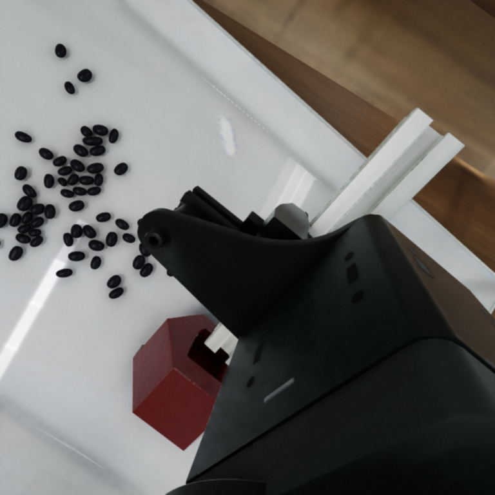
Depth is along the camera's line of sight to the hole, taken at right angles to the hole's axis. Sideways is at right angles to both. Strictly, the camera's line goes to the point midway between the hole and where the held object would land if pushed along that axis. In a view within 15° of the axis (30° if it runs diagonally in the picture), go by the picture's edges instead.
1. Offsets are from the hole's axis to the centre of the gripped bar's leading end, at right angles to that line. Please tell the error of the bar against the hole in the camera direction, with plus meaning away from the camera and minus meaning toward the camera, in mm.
-2.2 mm

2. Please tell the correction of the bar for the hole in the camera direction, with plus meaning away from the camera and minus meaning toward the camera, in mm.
+2.2 mm

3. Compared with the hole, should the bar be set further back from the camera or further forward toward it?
Further back

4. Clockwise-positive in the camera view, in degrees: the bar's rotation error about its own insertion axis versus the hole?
8.4°

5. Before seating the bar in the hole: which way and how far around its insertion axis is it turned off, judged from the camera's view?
clockwise 8.4°

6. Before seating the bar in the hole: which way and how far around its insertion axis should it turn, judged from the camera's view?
counterclockwise 8.4°

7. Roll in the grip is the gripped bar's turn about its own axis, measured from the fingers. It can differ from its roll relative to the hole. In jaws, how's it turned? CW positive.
+8.5°

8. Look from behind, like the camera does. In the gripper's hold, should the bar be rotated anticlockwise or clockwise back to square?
It should be rotated anticlockwise by 8.5 degrees.

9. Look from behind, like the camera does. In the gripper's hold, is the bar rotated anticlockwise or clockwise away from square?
It's rotated clockwise by 8.5 degrees.

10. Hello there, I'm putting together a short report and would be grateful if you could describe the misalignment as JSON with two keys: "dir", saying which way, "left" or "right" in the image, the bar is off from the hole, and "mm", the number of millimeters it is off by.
{"dir": "right", "mm": 2.5}

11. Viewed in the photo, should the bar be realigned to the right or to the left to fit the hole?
Left

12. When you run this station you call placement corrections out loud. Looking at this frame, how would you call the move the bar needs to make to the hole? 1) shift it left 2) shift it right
1

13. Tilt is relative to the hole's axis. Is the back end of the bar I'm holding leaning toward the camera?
Yes.
